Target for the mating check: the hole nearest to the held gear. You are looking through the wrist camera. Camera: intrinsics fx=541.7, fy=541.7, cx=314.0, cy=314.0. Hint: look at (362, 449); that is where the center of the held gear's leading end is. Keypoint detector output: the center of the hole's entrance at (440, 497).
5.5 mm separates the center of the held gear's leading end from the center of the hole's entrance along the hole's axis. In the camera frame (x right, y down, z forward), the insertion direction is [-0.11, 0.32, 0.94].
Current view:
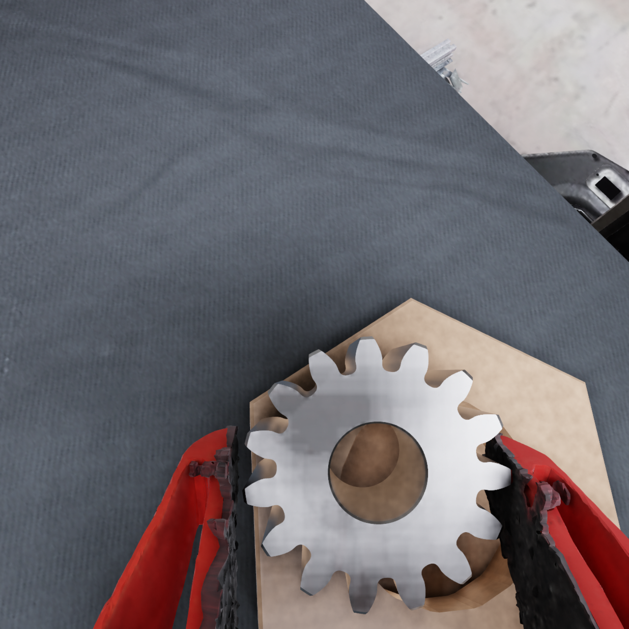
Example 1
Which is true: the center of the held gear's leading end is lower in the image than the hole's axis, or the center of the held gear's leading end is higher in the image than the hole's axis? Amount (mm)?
12 mm higher
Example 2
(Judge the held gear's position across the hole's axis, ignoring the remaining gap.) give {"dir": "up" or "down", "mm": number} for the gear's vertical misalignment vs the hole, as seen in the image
{"dir": "up", "mm": 12}
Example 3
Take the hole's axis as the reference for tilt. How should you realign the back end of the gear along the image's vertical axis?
Tilt it up
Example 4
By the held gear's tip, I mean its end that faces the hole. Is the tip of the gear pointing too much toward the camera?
No
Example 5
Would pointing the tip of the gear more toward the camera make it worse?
No
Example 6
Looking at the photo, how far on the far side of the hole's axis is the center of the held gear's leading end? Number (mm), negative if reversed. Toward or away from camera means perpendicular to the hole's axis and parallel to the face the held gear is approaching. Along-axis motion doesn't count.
-16
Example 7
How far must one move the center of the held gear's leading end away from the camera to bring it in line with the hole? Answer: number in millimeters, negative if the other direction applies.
16
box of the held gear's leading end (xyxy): [258, 344, 465, 556]
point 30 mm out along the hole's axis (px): (503, 496)
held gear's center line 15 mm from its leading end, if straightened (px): (378, 441)
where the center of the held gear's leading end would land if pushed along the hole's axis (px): (356, 451)
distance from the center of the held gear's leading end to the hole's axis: 20 mm
